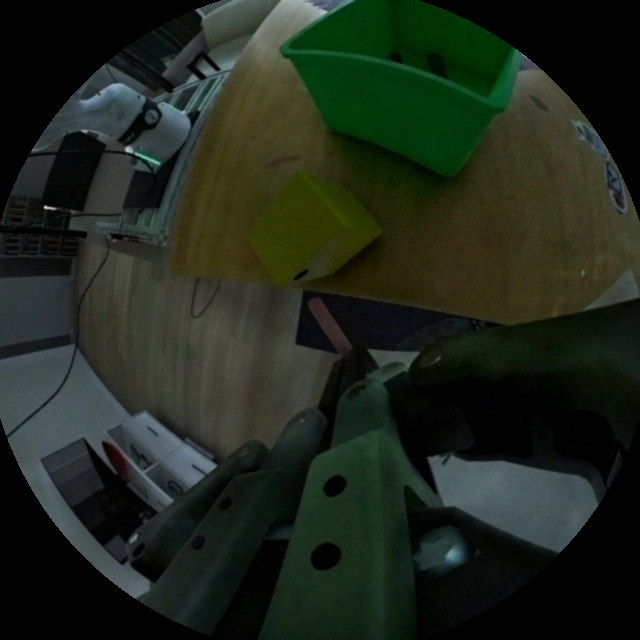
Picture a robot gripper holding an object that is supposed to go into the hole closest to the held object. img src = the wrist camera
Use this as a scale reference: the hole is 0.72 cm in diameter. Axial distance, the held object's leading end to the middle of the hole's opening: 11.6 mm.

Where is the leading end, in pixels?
(312,299)
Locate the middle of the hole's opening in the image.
(301,274)
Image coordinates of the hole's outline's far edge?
(302,276)
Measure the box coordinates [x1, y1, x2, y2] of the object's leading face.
[306, 295, 318, 303]
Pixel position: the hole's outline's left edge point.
(294,279)
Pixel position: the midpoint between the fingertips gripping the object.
(361,371)
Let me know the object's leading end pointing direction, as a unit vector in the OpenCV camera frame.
[-0.55, -0.83, 0.07]
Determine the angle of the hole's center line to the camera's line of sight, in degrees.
75
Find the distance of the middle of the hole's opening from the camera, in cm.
9.9 cm
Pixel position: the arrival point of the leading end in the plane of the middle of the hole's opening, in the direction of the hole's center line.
(297,277)
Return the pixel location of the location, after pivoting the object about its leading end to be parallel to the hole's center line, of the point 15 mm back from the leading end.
(332,329)
